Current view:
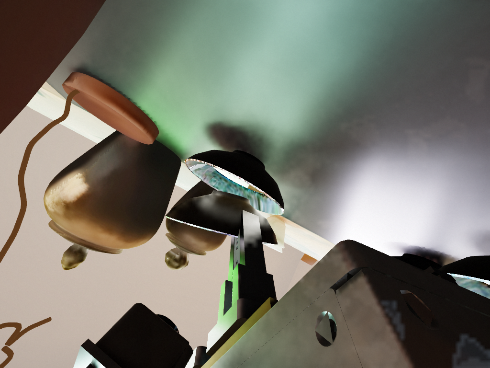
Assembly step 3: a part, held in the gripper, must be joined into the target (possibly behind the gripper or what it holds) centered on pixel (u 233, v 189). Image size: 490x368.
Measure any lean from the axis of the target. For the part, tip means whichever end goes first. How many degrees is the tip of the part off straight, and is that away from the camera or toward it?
3°, toward the camera
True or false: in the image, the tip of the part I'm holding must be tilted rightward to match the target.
True
